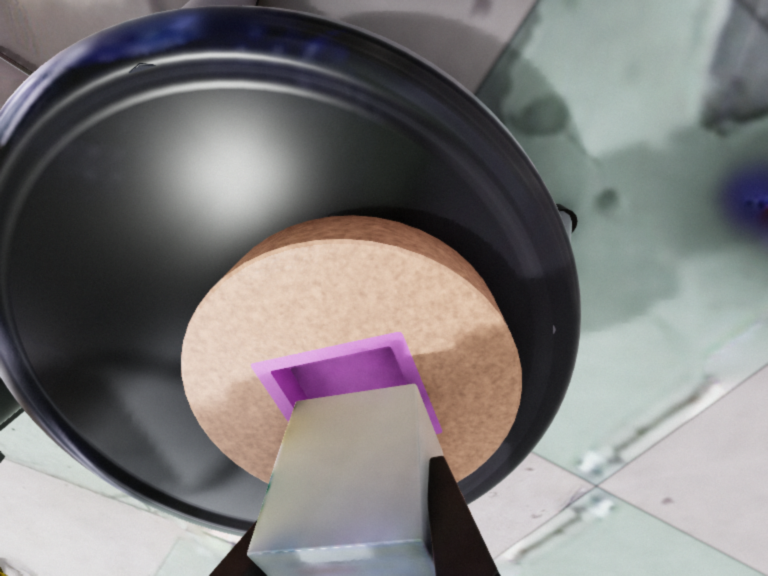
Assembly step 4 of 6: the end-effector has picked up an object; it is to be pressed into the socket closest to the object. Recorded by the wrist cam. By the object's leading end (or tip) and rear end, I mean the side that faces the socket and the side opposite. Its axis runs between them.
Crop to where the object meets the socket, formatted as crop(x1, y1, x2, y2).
crop(190, 216, 550, 576)
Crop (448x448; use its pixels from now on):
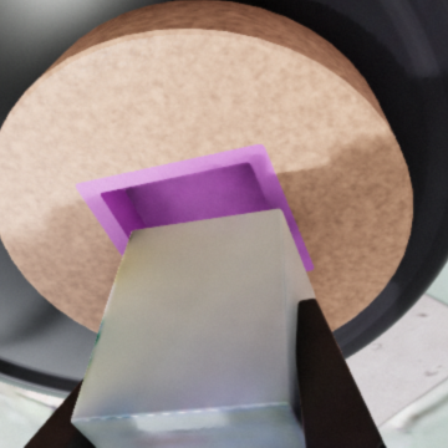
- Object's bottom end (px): [226, 263]
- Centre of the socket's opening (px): [199, 228]
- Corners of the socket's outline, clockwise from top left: [100, 193], [251, 155], [292, 262], [155, 290]
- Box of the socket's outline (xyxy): [100, 155, 292, 290]
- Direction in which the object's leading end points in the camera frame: [0.05, -0.50, 0.87]
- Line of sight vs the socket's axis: 44 degrees
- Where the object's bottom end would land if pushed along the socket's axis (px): [229, 231]
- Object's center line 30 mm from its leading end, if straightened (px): [217, 382]
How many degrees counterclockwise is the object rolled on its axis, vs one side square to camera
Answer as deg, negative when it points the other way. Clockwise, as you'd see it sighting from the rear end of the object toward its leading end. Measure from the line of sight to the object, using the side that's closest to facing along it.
+21
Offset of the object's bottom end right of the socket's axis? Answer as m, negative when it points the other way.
+0.0083
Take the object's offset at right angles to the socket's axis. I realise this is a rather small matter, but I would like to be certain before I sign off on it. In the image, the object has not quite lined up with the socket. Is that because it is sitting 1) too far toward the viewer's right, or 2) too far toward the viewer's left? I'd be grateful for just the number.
1
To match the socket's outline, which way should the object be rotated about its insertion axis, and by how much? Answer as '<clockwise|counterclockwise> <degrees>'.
counterclockwise 2
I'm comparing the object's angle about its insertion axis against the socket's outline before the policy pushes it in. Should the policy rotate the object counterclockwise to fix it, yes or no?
Yes.
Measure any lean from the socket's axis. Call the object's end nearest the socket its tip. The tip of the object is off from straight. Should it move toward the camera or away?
away
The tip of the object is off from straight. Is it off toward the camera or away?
toward
